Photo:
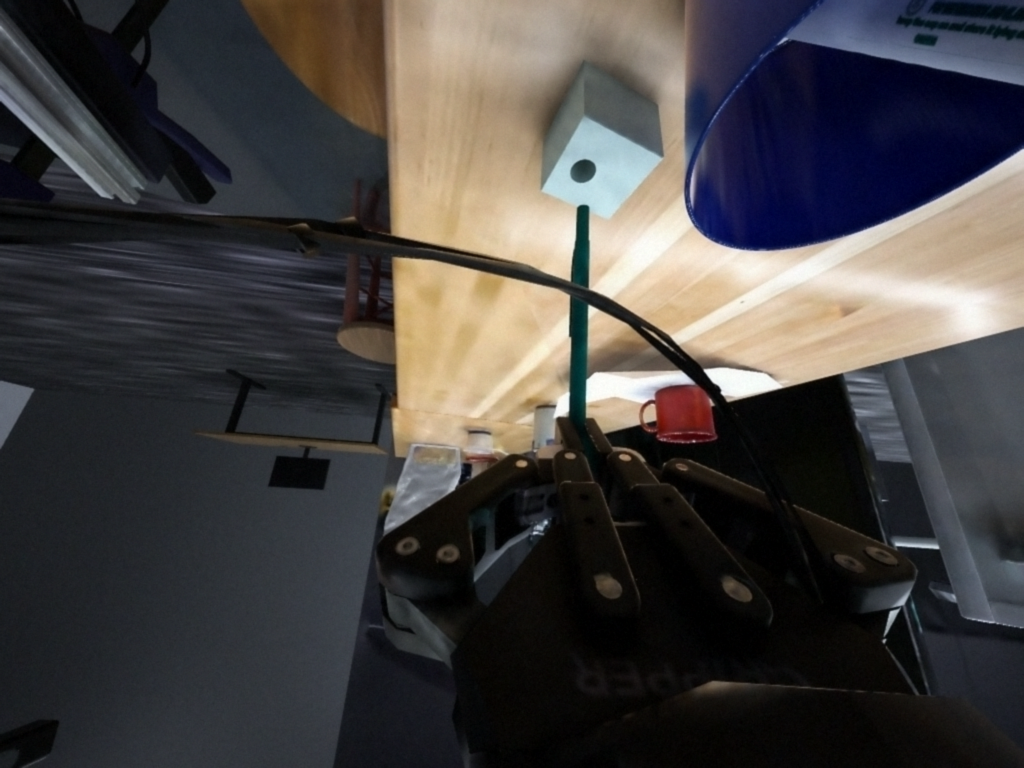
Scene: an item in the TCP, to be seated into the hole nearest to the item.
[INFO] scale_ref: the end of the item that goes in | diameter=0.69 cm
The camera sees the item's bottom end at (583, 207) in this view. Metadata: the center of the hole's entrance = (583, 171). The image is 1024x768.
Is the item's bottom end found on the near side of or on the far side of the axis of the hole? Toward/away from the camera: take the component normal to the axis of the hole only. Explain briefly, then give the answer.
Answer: Leading end at (583, 207), hole at (583, 171)
Gap along the axis ≈ 20.5 mm
Pushed straight in, it lands at (583, 174)
Its miss has a component of 3.2 px to the far side
Scale that way ≈ 1.88 px/mm
Offset = 3.2 / 1.88 = 1.7 mm
So: far side
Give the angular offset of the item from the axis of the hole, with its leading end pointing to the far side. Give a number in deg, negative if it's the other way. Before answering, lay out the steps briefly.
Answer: If it were straight, the item would be seen about 43° from end-on
It's seen about 64° from end-on
Its rear end leans 64 - 43 = 21° to the far side, so its leading end points to the near side
So: -21
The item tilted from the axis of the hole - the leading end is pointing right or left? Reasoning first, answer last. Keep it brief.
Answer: Leading end at (583, 207)
50 mm back along its center line: (579, 313)
If it were straight, that would be at (583, 298)
The difference has a component of 3.9 px left
At about 2.28 px/mm, that's 3.9 / 2.28 = 1.7 mm
Its rear end leans asin(1.7 / 50) = 2° that way, so its leading end points right
So: right
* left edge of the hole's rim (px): (570, 173)
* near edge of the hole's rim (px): (582, 159)
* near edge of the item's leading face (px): (583, 203)
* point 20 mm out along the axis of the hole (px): (583, 203)
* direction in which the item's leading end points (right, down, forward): [0.02, -1.00, -0.03]
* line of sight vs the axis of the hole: 39°
